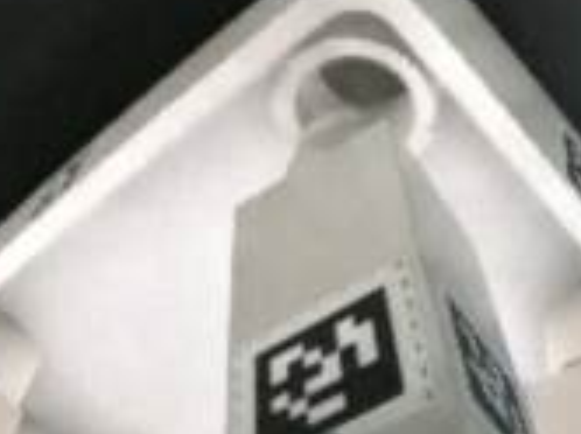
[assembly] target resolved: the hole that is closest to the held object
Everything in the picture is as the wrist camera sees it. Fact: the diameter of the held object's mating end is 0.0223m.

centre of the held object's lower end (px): [345, 153]
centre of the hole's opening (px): [355, 111]
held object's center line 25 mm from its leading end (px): [356, 223]
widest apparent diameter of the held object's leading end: 104 px
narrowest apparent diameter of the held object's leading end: 91 px
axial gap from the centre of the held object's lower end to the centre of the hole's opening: 10.7 mm
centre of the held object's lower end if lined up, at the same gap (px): [347, 138]
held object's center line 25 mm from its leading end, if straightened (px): [324, 231]
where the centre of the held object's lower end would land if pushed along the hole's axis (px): [353, 126]
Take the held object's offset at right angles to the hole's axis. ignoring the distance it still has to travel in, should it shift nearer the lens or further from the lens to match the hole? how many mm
nearer the lens, 3.5 mm
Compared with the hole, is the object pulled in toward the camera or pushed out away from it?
Pushed out
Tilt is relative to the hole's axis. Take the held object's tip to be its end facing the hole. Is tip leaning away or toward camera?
away
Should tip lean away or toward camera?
toward
